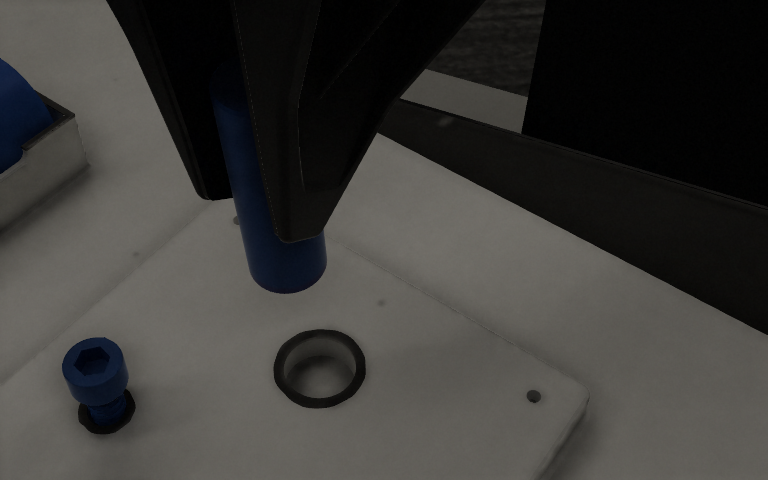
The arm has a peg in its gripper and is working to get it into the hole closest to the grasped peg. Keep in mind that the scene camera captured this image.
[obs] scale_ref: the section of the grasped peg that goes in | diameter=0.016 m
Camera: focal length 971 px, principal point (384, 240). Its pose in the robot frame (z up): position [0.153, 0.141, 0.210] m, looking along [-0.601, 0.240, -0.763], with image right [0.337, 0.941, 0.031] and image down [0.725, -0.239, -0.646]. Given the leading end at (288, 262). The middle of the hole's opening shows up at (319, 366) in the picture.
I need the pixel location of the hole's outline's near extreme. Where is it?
(321, 398)

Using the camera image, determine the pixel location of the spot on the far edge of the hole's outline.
(317, 336)

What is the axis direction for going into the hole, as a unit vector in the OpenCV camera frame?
[-0.03, 0.65, 0.76]

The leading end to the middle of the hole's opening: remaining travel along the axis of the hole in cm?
4.0 cm

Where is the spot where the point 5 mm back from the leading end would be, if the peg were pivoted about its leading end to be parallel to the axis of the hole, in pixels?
(287, 247)

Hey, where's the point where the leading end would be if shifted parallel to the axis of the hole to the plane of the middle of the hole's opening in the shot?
(295, 369)

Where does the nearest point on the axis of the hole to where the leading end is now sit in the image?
(316, 260)

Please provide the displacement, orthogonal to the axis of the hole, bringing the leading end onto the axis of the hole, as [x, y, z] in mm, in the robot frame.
[1.1, 5.6, 0.0]

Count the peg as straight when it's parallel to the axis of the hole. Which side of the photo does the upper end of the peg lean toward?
The left.

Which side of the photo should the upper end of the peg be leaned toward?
The right.

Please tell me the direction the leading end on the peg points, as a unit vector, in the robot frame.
[-0.03, 0.06, -1.00]

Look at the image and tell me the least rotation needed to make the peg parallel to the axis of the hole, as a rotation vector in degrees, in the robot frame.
[-4, -2, 0]

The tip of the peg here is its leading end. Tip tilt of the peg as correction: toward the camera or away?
As correction, the tip should be tilted 2° toward the camera.

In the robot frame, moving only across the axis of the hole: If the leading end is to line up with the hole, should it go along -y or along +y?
+y
